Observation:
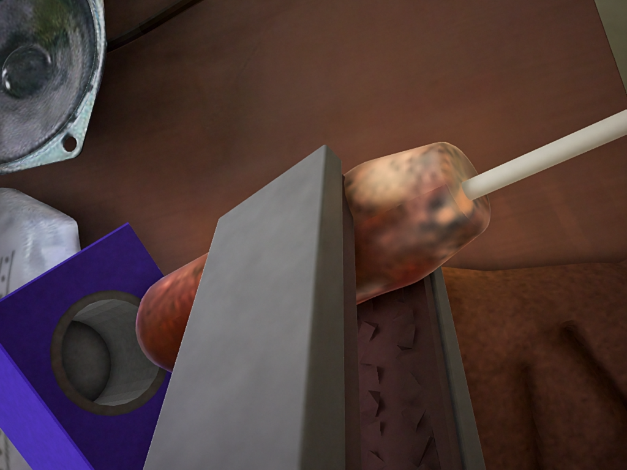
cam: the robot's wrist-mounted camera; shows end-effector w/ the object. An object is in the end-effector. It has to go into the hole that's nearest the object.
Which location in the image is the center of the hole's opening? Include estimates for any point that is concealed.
[114, 351]

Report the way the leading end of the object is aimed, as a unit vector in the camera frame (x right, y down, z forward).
[-0.76, 0.39, 0.53]

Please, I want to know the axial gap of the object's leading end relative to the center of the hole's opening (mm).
18.3

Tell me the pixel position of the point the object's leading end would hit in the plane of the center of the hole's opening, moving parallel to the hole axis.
[117, 349]

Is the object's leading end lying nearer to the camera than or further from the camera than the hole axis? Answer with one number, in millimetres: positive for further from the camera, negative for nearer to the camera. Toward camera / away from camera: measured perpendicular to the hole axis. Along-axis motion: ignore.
0.9

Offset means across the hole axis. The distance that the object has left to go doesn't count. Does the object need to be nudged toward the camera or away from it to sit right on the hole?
Toward it

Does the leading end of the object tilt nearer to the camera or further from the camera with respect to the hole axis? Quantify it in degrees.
11° nearer

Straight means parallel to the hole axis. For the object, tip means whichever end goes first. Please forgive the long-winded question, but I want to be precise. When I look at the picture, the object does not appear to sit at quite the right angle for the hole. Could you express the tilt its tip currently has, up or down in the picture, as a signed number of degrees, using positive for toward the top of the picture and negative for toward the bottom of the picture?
-6°

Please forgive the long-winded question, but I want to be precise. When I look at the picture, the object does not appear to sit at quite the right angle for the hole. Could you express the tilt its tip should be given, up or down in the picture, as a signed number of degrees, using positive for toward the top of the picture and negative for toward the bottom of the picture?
+6°
